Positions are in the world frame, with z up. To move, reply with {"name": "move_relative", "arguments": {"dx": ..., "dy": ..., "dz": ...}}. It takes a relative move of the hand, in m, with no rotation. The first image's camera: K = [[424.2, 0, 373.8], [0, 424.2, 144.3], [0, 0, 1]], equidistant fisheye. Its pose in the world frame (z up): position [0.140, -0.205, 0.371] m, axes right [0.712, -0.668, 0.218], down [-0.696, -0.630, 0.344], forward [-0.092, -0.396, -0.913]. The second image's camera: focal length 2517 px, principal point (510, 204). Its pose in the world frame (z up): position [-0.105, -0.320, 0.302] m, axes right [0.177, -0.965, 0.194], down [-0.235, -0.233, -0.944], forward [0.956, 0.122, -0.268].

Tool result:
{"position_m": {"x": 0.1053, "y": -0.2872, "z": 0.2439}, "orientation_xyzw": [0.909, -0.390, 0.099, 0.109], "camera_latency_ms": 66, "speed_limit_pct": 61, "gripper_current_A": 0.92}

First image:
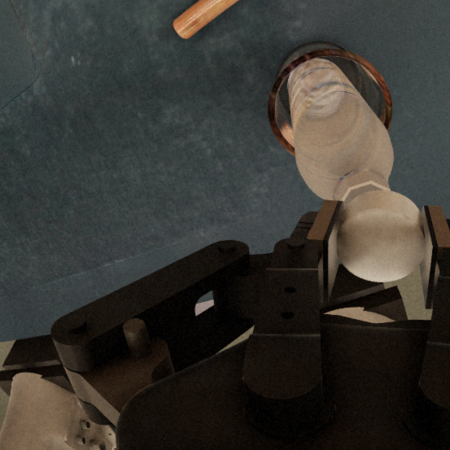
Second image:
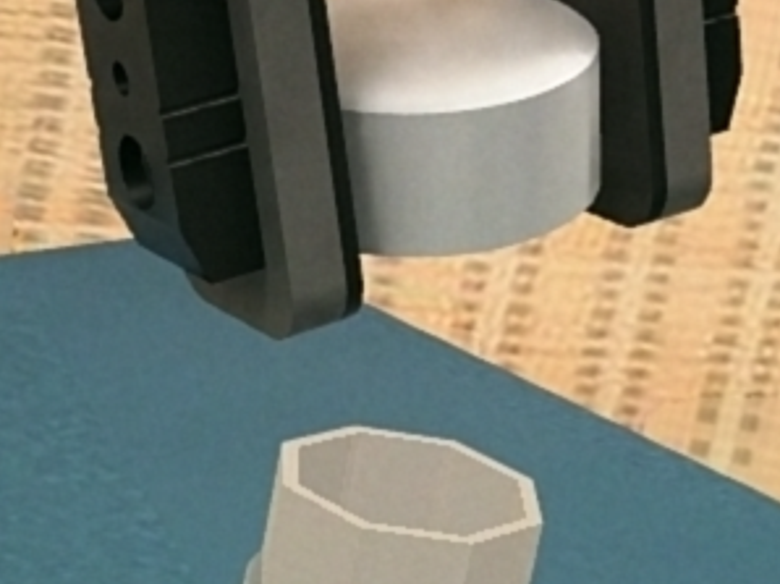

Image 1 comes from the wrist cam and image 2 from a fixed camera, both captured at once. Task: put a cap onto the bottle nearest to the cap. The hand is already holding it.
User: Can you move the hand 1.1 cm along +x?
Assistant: {"name": "move_relative", "arguments": {"dx": 0.0110, "dy": 0.0000, "dz": 0.0000}}

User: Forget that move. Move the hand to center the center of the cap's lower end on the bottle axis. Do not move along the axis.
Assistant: {"name": "move_relative", "arguments": {"dx": -0.0043, "dy": -0.0043, "dz": 0.0000}}
